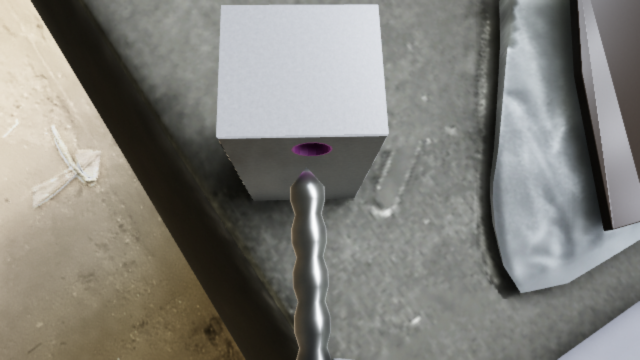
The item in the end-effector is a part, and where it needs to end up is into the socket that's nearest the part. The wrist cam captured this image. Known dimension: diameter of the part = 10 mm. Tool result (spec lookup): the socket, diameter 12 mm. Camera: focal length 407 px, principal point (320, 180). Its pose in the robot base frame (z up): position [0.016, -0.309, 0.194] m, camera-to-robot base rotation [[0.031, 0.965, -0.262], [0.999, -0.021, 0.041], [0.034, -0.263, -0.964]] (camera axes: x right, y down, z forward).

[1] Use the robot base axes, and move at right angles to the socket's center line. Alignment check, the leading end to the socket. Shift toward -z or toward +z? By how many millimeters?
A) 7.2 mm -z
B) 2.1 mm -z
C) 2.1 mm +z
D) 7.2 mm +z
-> A
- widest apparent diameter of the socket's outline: 38 px
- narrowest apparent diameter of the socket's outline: 12 px
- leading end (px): (306, 166)

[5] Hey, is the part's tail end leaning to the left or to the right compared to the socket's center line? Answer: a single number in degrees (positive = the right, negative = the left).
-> 1

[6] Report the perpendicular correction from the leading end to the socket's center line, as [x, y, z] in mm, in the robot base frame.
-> [0.0, 1.9, -7.2]

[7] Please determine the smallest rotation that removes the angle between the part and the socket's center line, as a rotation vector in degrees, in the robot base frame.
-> [0, -5, -1]
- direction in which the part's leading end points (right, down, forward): [-0.04, -0.98, 0.18]

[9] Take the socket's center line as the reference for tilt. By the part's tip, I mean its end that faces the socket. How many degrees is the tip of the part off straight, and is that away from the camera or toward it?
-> 5°, toward the camera

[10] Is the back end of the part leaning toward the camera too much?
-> No
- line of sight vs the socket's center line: 71°
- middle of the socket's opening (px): (311, 149)
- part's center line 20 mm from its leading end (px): (309, 235)

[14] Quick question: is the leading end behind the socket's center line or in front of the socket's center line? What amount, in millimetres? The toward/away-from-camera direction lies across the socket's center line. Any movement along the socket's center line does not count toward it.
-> in front, 7.2 mm

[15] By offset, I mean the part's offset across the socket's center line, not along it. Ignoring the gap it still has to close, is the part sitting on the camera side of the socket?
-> Yes
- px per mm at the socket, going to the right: 3.2
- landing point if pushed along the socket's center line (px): (305, 141)
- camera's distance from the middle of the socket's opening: 12.9 cm
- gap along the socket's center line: 7.9 mm

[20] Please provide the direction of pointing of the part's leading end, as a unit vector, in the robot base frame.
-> [-1.00, -0.01, 0.08]
